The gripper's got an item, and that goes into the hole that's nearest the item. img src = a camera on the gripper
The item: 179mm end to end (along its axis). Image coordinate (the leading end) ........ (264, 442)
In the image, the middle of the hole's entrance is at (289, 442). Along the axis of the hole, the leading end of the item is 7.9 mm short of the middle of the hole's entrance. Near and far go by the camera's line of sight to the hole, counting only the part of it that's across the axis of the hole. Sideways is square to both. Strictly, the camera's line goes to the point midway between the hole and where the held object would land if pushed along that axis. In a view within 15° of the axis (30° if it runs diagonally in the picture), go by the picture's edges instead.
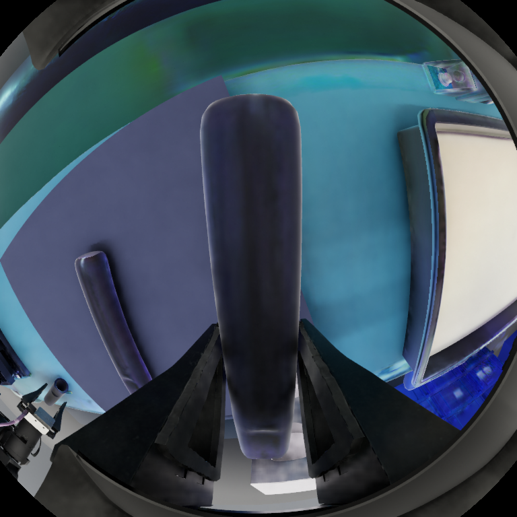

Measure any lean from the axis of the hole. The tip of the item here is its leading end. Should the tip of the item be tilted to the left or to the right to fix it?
The tip should be tilted to the right.

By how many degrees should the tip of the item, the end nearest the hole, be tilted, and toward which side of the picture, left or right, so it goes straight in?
12.4° to the right

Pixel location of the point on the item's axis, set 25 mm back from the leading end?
(263, 425)

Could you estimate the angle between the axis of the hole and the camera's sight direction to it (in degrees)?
25.1

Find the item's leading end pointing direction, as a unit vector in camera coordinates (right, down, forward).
[0.04, 0.95, 0.30]

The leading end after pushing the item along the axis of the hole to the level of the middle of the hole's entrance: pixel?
(267, 446)

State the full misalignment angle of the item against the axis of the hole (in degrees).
12.8
